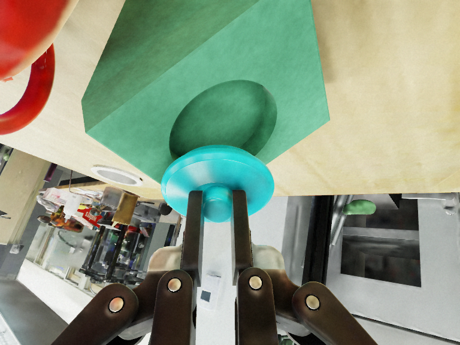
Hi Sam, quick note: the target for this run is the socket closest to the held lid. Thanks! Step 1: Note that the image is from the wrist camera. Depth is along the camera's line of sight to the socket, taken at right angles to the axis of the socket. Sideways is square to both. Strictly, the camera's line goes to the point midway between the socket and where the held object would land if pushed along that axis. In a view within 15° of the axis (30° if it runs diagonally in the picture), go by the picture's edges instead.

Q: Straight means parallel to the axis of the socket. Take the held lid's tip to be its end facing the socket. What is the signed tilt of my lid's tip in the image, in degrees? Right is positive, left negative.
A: 22°

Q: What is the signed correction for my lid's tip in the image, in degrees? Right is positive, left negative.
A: -22°

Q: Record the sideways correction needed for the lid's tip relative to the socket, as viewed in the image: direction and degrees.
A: Left, 22°

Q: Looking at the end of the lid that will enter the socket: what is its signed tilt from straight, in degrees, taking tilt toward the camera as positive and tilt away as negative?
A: -10°

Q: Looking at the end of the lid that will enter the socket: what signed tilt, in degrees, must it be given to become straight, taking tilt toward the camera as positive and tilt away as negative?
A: 10°

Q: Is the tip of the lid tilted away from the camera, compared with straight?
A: Yes

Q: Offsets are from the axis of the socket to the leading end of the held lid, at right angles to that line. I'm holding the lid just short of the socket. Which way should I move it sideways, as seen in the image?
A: Right.

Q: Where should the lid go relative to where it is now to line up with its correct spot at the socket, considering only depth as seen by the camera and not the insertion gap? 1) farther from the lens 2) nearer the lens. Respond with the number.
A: 2
